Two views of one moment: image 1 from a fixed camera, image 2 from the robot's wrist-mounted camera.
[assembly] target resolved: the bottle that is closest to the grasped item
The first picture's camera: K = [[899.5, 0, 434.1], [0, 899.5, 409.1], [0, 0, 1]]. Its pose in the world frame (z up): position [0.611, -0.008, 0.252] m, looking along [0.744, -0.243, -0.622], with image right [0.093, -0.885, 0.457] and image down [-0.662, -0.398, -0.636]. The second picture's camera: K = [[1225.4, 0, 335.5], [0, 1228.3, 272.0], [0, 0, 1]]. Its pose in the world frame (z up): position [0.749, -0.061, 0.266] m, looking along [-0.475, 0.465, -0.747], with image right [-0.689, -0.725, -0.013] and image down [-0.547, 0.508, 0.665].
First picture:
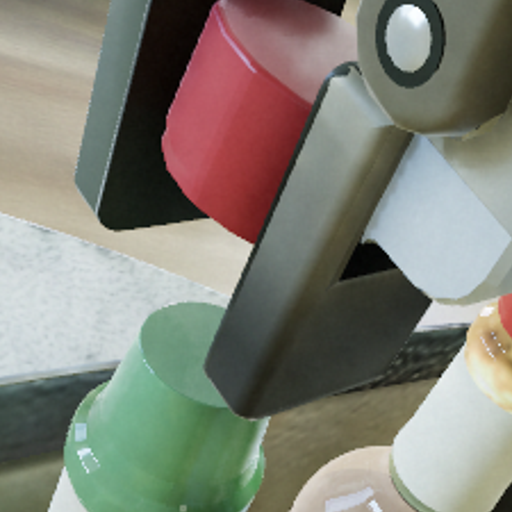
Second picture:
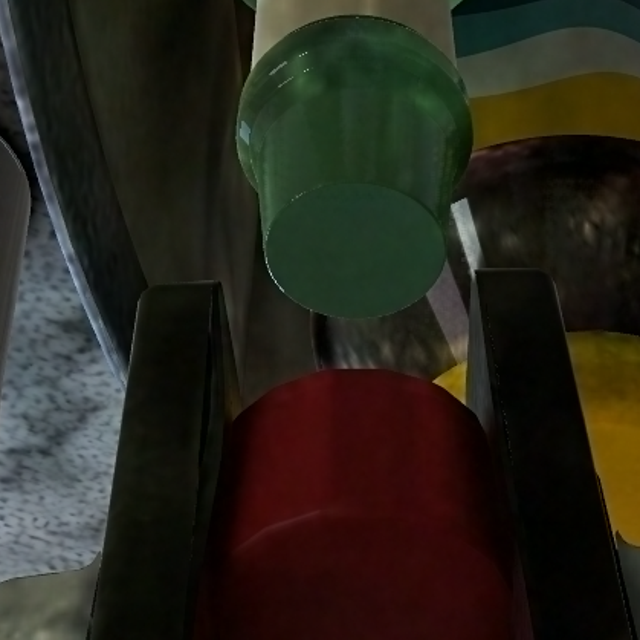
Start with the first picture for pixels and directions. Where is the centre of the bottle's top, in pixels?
[214, 352]
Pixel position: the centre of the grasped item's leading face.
[274, 188]
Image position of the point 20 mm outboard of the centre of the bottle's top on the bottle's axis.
[271, 225]
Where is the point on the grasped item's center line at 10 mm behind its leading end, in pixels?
[318, 106]
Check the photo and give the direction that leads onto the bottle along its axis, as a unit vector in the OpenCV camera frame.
[-0.46, 0.64, 0.62]
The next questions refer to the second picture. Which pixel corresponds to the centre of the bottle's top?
[355, 254]
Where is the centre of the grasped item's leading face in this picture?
[355, 472]
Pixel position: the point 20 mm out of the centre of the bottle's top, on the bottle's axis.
[354, 409]
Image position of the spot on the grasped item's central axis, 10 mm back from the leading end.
[358, 569]
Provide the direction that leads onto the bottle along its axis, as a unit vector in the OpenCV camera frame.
[0.01, -0.67, 0.75]
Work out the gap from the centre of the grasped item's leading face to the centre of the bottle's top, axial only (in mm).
25.1 mm
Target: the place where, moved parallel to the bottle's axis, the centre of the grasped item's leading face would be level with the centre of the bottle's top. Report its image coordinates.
[355, 269]
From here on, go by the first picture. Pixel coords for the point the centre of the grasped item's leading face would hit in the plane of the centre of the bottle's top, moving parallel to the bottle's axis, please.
[200, 355]
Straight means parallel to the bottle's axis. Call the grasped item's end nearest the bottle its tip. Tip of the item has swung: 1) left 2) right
1
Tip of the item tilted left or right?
Left
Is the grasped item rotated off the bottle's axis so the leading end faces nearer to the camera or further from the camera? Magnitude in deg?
nearer, 2°
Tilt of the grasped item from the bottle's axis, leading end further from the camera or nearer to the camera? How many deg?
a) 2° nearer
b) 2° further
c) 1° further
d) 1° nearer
a
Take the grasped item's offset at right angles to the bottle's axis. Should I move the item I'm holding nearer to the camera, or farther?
I should move it farther.
